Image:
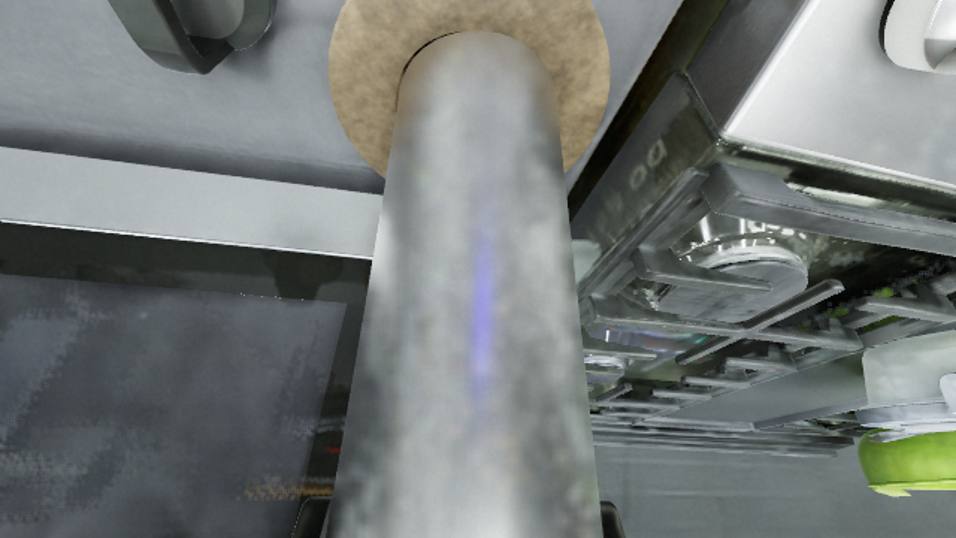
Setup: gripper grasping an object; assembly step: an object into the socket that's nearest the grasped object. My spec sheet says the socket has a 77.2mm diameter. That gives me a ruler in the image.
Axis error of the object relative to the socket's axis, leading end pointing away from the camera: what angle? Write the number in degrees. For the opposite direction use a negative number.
-9

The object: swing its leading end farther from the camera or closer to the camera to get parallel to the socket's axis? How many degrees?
9° farther

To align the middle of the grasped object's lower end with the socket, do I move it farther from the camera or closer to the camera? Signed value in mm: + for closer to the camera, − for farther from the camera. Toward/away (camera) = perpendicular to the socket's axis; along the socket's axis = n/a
-7.9

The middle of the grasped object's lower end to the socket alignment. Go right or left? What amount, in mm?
3.8 mm left

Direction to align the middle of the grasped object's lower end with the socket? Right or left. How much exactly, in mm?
3.8 mm left

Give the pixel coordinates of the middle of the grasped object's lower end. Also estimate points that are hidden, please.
(477, 108)

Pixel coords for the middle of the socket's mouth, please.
(469, 114)

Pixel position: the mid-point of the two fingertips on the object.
(463, 479)

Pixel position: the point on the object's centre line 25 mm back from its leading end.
(476, 146)

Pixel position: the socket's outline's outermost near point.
(470, 31)

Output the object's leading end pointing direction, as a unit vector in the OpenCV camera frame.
[0.02, -0.90, 0.43]

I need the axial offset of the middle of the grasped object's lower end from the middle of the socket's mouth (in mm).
7.2

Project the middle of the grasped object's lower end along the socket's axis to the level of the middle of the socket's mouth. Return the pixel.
(477, 99)
